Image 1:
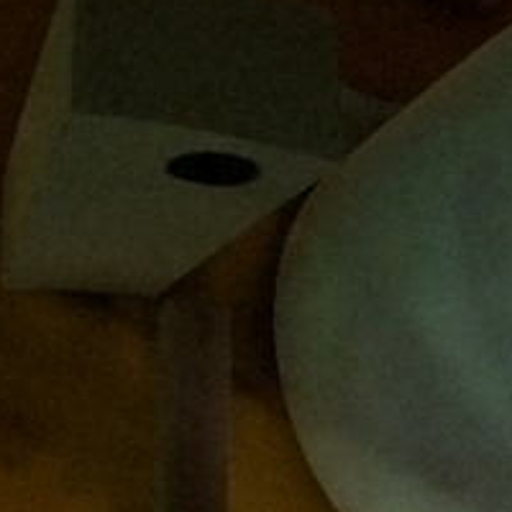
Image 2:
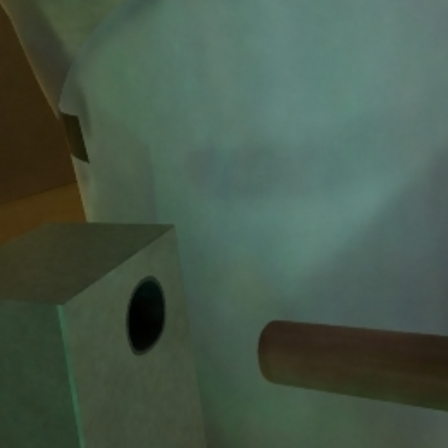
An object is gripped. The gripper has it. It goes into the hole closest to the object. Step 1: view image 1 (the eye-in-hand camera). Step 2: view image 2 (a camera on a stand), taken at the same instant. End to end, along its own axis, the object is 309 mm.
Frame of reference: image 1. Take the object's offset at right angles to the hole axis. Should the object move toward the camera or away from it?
toward

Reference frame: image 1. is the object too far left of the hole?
yes

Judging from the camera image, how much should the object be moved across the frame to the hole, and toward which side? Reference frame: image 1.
3 mm toward the right

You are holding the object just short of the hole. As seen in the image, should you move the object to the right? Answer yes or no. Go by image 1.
Yes
